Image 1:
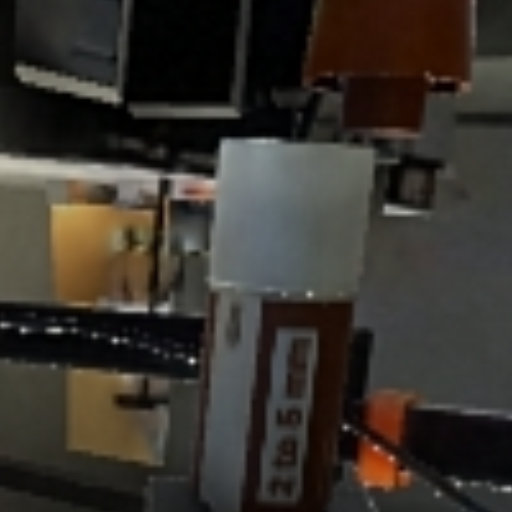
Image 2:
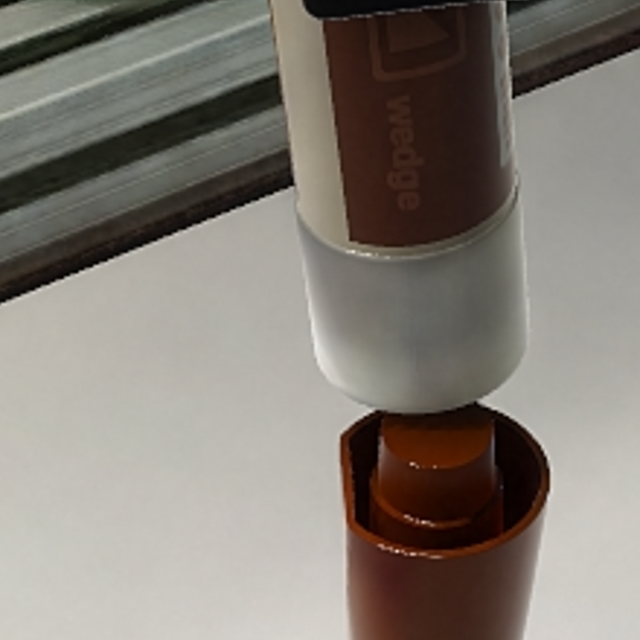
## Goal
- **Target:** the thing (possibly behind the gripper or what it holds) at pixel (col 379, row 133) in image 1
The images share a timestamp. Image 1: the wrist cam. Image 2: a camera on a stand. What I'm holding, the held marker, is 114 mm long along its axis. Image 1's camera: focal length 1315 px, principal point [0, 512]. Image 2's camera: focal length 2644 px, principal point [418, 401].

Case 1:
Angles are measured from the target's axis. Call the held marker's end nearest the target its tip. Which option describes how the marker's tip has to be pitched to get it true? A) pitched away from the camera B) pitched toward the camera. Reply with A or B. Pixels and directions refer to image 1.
A
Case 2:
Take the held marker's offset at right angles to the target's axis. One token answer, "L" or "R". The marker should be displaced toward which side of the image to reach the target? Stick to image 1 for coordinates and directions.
R
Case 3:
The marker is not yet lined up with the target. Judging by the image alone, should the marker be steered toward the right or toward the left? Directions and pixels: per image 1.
Toward the right
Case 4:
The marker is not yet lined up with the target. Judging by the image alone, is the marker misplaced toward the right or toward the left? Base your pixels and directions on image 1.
Toward the left
